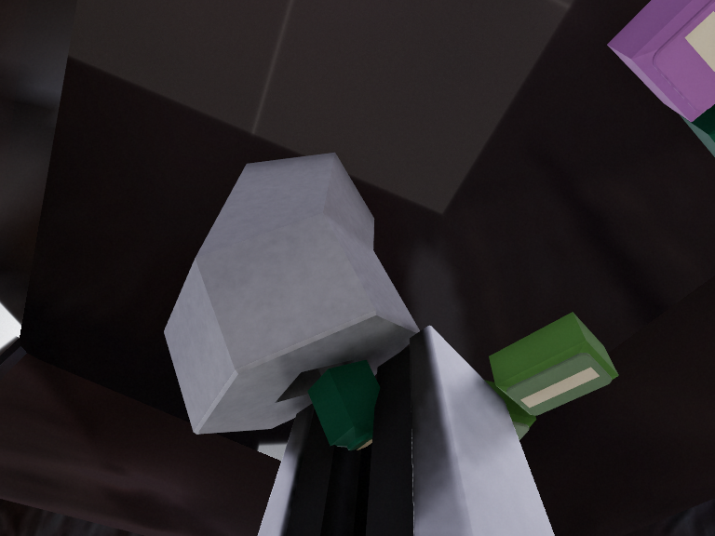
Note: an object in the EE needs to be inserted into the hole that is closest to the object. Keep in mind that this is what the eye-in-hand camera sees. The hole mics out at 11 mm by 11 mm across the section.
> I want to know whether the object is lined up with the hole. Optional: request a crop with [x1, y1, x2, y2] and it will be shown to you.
[230, 310, 440, 520]
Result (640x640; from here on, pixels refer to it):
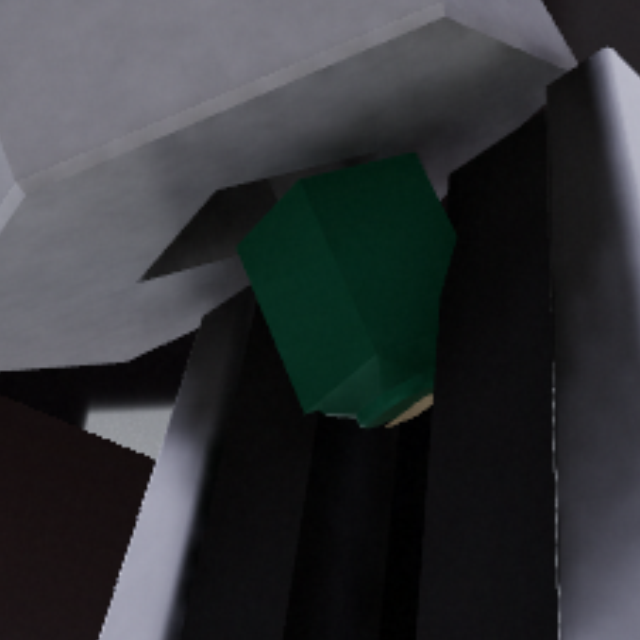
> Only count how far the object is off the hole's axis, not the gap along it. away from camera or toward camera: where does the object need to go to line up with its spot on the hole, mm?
away from camera, 2 mm
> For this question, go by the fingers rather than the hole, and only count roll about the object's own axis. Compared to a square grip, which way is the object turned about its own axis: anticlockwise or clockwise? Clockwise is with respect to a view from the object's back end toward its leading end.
anticlockwise
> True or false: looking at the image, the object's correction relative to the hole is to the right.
False
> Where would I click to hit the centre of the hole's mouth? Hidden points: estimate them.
(259, 216)
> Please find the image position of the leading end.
(325, 199)
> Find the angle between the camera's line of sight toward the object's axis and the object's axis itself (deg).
74 degrees
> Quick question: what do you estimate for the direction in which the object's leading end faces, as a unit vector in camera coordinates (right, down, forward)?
[-0.42, -0.79, 0.44]
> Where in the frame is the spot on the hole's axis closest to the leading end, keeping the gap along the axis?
(267, 236)
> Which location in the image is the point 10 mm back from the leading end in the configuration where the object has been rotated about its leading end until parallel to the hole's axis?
(405, 372)
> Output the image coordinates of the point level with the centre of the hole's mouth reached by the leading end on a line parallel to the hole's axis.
(316, 179)
